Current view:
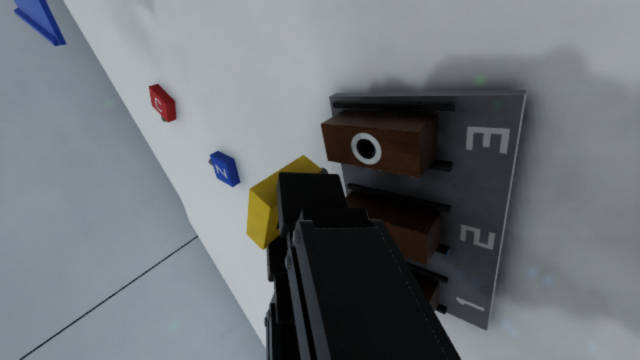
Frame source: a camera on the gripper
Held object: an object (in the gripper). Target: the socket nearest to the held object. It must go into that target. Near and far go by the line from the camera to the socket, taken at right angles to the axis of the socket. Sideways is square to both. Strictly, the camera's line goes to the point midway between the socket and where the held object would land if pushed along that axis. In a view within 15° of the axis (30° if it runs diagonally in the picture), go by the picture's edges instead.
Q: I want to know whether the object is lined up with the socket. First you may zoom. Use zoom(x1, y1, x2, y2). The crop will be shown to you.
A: zoom(300, 110, 400, 210)
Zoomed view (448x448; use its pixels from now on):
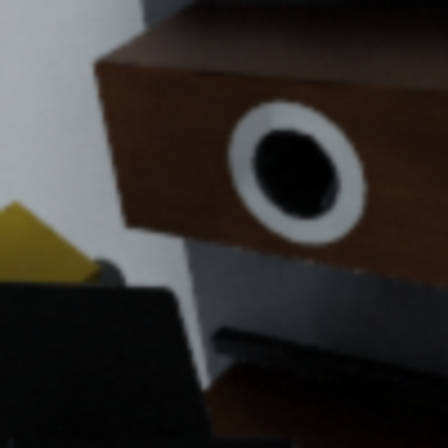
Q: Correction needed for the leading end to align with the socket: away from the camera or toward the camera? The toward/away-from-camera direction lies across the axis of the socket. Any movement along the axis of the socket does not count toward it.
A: Toward
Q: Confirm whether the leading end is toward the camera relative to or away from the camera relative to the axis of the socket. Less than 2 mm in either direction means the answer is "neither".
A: Away
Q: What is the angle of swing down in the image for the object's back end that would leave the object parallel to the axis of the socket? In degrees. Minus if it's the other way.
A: +1
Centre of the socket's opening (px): [295, 174]
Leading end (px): [109, 279]
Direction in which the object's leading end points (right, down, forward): [0.63, -0.47, 0.62]
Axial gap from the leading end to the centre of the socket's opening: 16.5 mm
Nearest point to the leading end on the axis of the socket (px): [191, 259]
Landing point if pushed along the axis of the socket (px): [213, 198]
